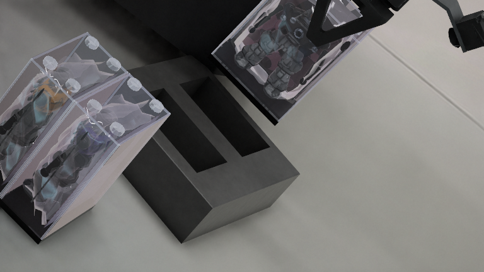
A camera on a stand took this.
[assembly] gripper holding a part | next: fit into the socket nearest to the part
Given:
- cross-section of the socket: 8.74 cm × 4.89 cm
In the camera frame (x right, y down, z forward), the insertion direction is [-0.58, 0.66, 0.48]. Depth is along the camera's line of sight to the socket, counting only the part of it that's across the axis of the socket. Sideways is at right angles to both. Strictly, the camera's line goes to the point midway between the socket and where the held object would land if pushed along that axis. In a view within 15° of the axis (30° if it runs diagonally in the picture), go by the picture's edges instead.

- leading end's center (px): (250, 83)
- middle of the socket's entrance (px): (224, 115)
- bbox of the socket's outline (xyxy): [178, 76, 270, 157]
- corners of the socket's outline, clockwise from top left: (178, 84), (208, 76), (270, 147), (242, 157)
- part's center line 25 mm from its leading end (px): (267, 65)
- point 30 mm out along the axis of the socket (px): (244, 93)
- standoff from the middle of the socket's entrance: 30.3 mm
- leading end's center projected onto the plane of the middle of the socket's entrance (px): (231, 105)
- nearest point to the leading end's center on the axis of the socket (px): (244, 92)
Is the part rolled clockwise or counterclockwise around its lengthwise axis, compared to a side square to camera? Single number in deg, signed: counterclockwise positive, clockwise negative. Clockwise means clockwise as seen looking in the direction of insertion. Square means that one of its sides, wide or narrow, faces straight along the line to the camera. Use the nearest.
-2
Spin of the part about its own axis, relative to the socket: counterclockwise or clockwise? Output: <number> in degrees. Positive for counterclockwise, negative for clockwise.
+13
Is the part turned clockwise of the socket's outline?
No.
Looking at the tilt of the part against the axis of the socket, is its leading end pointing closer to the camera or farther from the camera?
farther
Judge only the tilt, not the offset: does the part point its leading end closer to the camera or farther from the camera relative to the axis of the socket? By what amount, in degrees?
2 degrees farther
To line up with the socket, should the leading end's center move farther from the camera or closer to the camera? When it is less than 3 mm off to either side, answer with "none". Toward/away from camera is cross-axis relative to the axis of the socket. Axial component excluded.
closer
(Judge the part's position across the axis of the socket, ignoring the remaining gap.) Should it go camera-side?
Yes.
